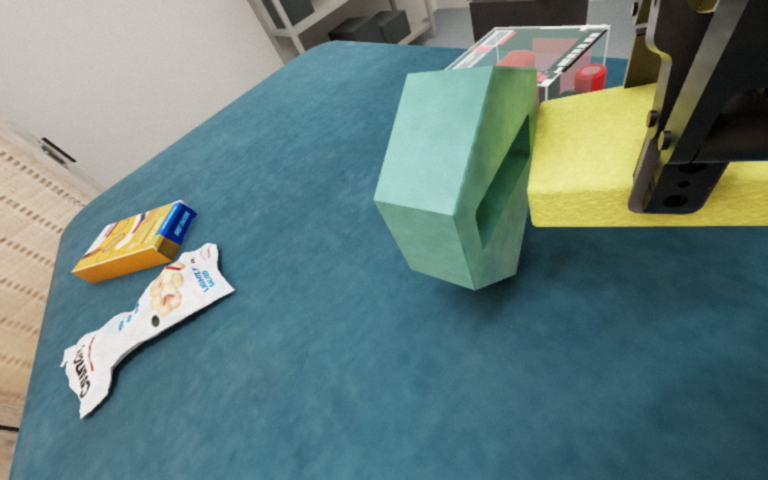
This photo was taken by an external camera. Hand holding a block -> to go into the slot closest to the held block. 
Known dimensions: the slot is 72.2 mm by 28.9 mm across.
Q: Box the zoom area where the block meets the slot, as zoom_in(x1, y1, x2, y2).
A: zoom_in(448, 30, 768, 350)
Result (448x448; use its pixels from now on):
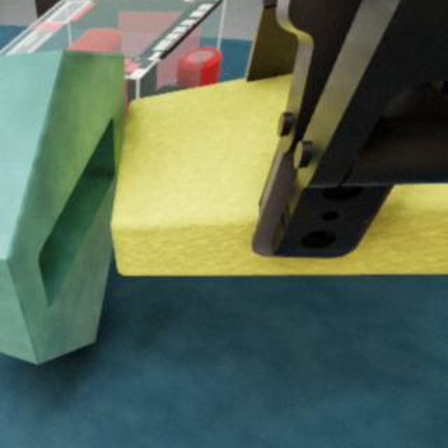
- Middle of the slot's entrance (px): x=82, y=210
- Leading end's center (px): x=122, y=183
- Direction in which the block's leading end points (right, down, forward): [-0.85, -0.02, 0.53]
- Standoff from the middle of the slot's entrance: 0.82 cm
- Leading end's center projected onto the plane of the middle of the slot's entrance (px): x=100, y=182
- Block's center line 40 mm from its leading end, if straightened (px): x=254, y=193
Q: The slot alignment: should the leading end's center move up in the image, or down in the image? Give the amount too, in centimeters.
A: Down, 1.07 cm
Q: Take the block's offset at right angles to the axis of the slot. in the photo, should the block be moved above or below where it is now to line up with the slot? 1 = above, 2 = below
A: 2
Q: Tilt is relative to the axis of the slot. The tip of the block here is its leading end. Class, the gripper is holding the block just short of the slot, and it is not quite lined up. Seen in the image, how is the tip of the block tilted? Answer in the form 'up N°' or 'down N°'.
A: down 11.2°
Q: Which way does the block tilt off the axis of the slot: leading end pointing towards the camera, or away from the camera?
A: Towards
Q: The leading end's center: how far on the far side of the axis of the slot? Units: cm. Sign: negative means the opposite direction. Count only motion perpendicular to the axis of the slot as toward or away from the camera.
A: 1.60
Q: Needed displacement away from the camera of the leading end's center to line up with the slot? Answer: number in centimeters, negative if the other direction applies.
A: -1.60
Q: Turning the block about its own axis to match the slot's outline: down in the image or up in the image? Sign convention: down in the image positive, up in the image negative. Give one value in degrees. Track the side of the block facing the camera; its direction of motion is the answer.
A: -0.3
